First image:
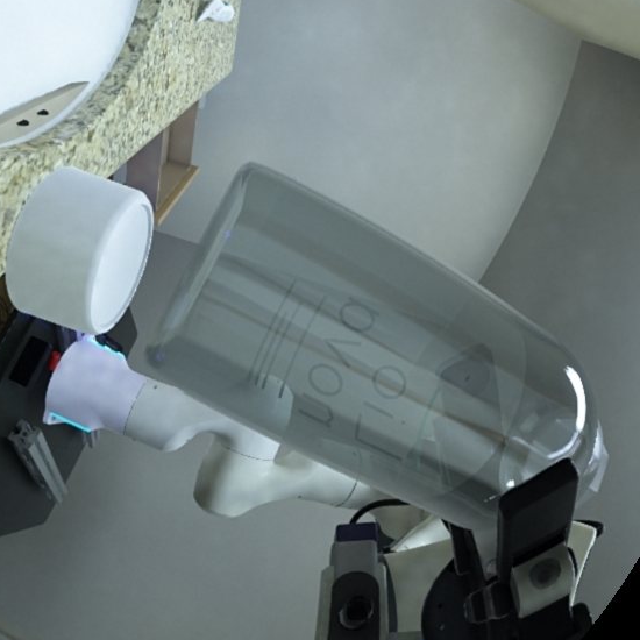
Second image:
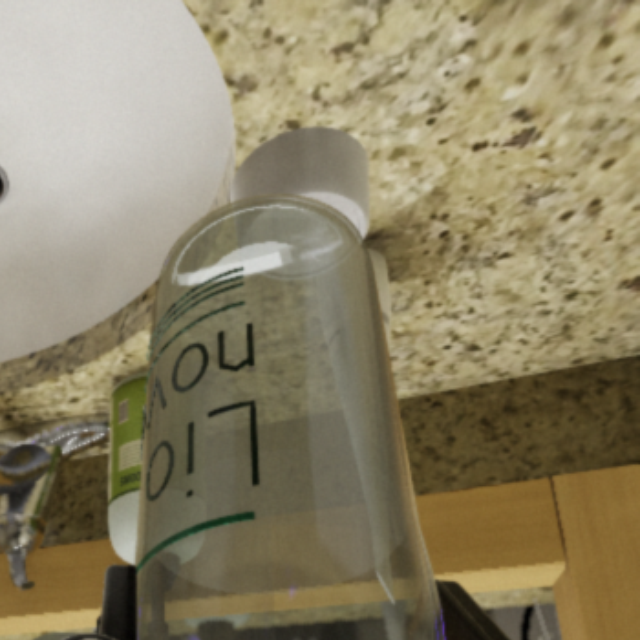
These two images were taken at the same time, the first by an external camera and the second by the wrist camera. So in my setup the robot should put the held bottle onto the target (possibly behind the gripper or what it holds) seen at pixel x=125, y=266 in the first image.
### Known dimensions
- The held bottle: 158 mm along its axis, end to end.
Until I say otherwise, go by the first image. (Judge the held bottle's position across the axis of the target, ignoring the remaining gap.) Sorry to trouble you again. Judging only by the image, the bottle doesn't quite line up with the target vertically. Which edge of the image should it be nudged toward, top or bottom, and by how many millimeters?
Bottom, 6 mm

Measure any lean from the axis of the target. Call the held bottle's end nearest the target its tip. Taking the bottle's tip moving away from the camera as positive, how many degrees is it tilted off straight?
-6°

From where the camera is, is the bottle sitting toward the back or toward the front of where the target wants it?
back

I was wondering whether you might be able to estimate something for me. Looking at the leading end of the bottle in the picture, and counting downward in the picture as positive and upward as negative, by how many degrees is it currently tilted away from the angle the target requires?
-9°

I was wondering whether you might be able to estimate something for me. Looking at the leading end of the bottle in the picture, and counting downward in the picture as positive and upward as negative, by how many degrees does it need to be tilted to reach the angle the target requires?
+9°

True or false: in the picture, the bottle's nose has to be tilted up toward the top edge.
False
